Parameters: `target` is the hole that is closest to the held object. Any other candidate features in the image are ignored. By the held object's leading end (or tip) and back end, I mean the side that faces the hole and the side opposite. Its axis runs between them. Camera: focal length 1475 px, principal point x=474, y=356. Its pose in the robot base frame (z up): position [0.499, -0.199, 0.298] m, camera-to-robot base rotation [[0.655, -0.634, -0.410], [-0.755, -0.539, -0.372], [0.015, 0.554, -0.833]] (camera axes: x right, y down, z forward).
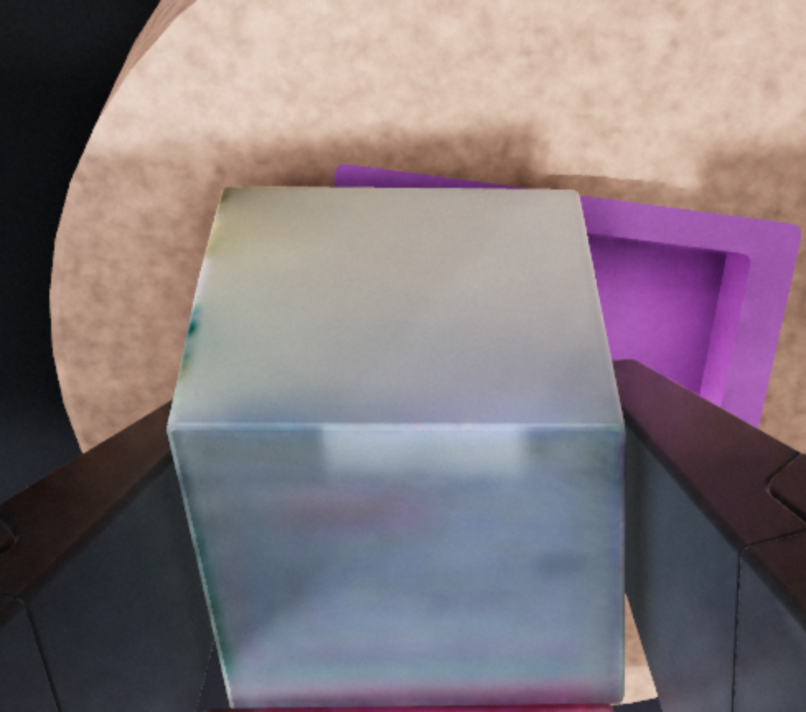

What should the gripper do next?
Twist the held object 7° clockwise, as seen from its back end. Shift the held object 15.5 mm right and 10.1 mm to the far side. Then slide it straight in.
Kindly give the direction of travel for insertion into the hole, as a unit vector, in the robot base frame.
[0.00, 0.00, -1.00]
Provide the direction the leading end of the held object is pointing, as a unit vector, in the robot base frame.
[-0.01, 0.01, -1.00]
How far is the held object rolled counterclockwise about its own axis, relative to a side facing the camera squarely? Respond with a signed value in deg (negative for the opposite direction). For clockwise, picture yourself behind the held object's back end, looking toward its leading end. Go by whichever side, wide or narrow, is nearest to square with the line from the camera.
3
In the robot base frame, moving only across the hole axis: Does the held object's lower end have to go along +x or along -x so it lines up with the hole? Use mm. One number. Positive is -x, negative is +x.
-3.2
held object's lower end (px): x=412, y=317
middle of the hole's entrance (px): x=551, y=368
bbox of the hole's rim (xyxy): [358, 208, 764, 509]
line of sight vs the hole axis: 34°
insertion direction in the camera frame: [-0.02, -0.55, 0.83]
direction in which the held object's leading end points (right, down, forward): [-0.03, -0.55, 0.83]
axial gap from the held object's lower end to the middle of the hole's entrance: 3.9 mm
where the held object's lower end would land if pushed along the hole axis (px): x=413, y=299
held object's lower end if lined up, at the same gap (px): x=553, y=387
